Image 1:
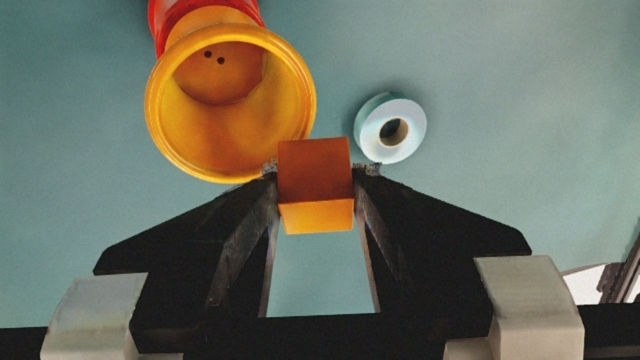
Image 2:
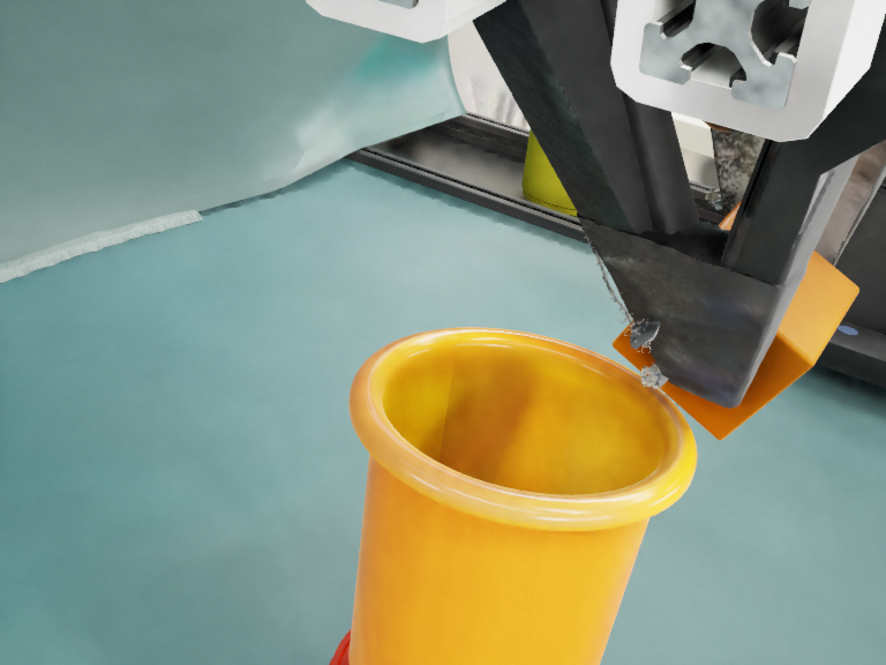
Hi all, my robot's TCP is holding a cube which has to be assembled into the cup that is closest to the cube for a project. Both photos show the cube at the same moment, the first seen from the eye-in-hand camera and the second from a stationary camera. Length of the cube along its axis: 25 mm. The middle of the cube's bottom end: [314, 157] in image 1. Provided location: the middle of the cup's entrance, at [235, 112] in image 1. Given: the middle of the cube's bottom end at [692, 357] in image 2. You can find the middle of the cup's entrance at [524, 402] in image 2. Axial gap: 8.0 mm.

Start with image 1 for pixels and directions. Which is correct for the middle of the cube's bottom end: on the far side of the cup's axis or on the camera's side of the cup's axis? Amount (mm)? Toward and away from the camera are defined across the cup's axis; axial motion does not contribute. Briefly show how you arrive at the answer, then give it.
Image 1: leading end at [314, 157], cup at [235, 112]
Image 2: leading end at [692, 357], cup at [524, 402]
Let g be the gap along the axis, d the offset away from image 1's camera, and s the offset to the right in image 1
s ≈ 19.3 mm
In image 1 it looks 23.2 mm out along the axis: 0.42 g + 0.9 d - 0.13 s = 23.2
In image 2 it looks 14.4 mm out along the axis: 0.87 g - 0.07 d + 0.48 s = 14.4
Solving: g = 7.9 mm, d = 24.9 mm
Answer: far side, 24.9 mm
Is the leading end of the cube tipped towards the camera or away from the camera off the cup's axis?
towards
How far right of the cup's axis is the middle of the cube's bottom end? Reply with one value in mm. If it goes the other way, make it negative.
19.3
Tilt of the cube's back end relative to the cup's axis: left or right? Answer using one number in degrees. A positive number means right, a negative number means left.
-19
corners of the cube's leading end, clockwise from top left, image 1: [276, 140], [347, 135], [347, 172], [284, 176]
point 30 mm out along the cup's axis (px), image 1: [248, 154]
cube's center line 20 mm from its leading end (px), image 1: [316, 205]
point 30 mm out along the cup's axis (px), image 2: [560, 239]
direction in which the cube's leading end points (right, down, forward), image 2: [-0.37, 0.55, 0.75]
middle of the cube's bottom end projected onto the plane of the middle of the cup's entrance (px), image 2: [681, 395]
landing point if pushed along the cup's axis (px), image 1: [308, 147]
